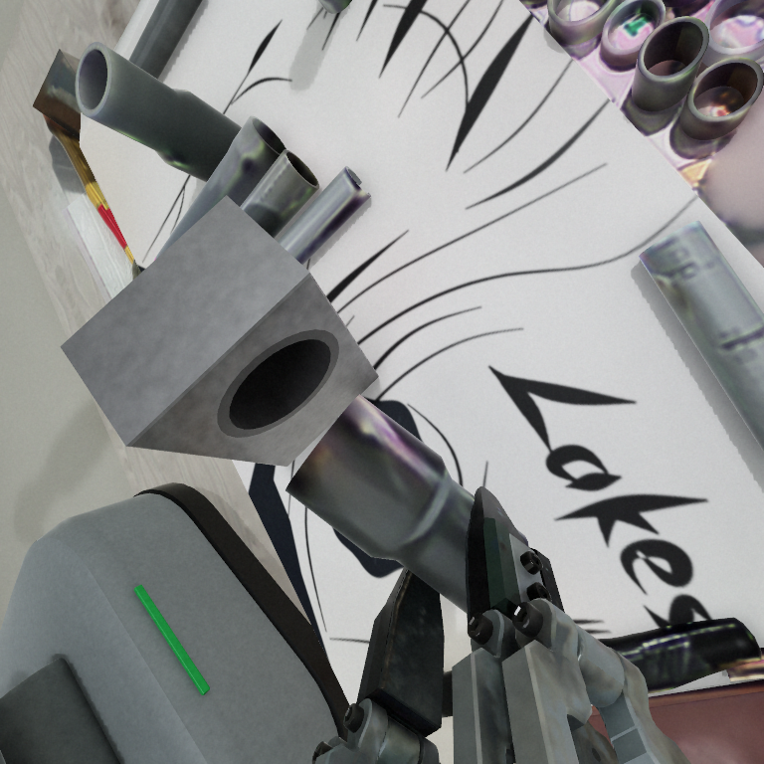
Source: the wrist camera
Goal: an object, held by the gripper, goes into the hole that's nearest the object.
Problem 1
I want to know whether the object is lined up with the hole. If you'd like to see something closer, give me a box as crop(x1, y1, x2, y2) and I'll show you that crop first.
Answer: crop(180, 220, 580, 620)
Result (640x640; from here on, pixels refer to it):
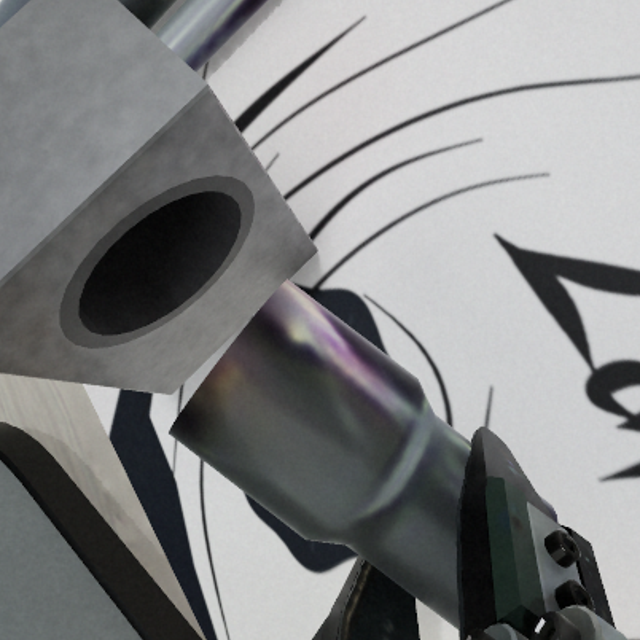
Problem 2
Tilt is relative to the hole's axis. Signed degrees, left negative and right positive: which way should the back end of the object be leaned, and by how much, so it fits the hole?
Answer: -10°
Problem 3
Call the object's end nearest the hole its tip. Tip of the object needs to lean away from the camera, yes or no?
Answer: Yes
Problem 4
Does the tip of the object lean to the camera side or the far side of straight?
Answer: It leans to the camera side, by 15°.
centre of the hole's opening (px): (166,266)
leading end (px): (230,354)
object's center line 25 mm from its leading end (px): (317,421)
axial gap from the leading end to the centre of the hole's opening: 28 mm
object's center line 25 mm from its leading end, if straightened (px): (304,436)
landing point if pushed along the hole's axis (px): (158,272)
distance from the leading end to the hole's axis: 3 mm
